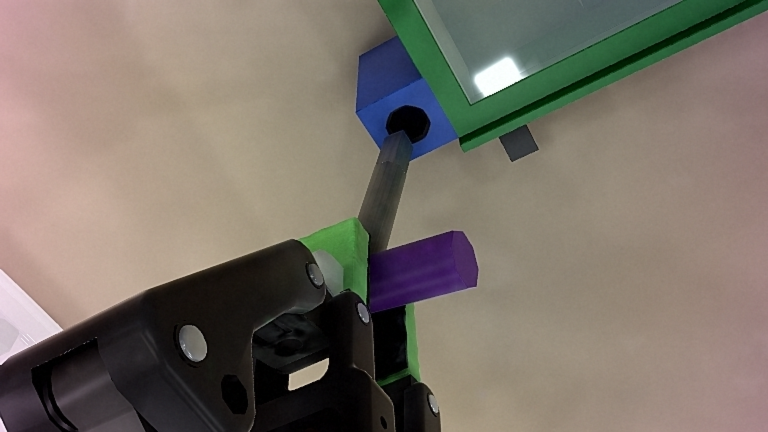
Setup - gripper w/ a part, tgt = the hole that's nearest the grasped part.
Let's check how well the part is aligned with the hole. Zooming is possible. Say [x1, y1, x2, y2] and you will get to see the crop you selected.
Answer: [320, 70, 440, 190]
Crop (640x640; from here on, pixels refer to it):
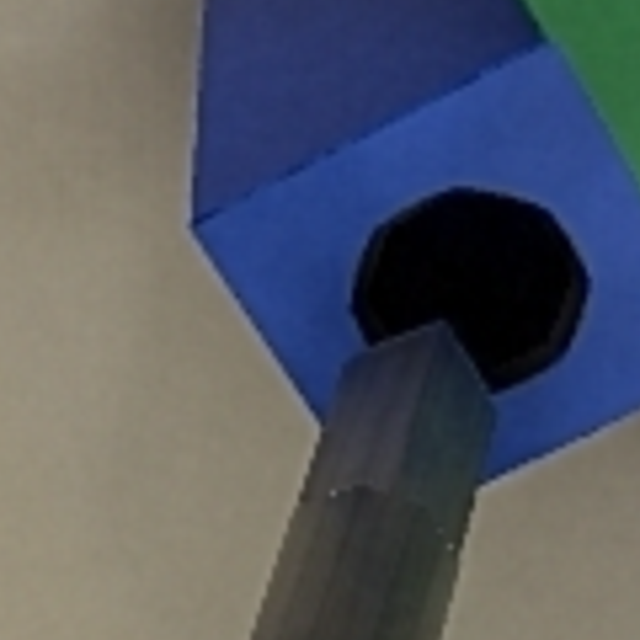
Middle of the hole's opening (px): [470, 294]

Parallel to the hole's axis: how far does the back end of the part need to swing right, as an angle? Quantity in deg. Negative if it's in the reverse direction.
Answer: 11
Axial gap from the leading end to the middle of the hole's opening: 4 mm
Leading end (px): [427, 366]
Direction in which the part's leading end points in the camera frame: [0.19, -0.65, 0.74]
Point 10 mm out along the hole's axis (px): [474, 369]
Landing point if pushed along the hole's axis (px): [426, 337]
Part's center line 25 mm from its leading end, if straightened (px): [436, 572]
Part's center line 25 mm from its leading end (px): [359, 592]

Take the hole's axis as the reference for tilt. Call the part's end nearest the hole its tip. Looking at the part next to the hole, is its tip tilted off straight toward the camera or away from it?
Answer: Its tip is tilted off toward the camera.

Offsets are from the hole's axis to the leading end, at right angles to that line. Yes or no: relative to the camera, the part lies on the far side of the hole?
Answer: Yes

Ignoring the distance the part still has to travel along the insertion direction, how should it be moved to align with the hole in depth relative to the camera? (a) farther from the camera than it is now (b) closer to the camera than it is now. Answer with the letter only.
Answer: b
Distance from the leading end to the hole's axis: 4 mm
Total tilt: 12°
